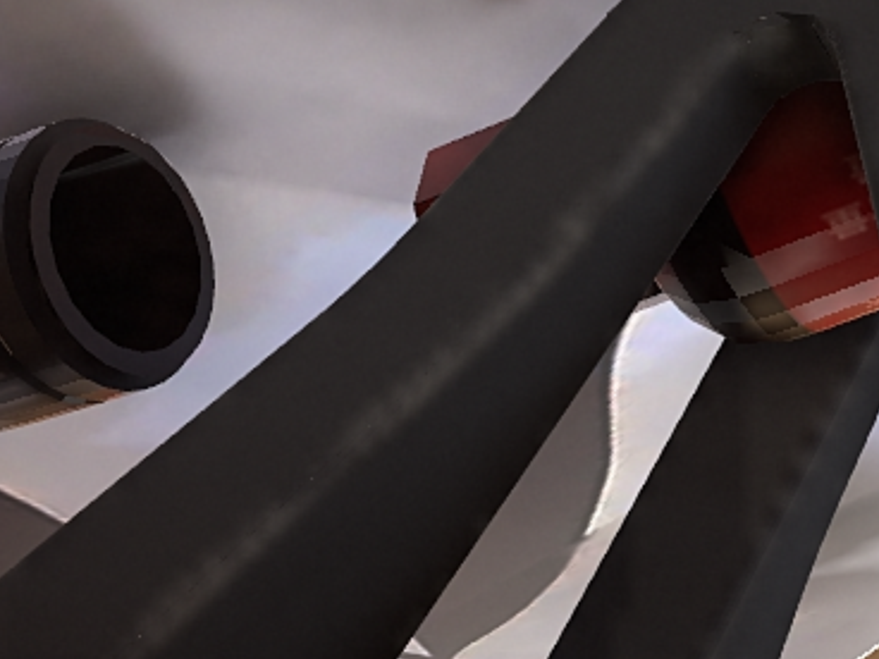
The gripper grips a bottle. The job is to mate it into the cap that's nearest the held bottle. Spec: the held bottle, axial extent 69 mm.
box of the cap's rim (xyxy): [49, 144, 200, 352]
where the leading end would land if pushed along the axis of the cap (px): (165, 347)
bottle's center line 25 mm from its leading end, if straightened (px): (828, 148)
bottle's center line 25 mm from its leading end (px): (817, 119)
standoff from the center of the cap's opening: 24 mm
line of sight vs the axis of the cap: 54°
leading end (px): (476, 253)
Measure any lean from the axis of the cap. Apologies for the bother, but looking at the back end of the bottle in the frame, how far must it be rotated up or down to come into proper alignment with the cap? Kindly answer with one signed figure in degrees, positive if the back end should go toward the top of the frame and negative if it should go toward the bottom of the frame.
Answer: -5°
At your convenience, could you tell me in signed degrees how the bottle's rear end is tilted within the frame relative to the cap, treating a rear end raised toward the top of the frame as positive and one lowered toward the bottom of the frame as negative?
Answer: +5°
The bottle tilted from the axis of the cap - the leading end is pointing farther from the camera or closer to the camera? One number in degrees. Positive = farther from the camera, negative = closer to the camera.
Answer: 1
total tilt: 5°
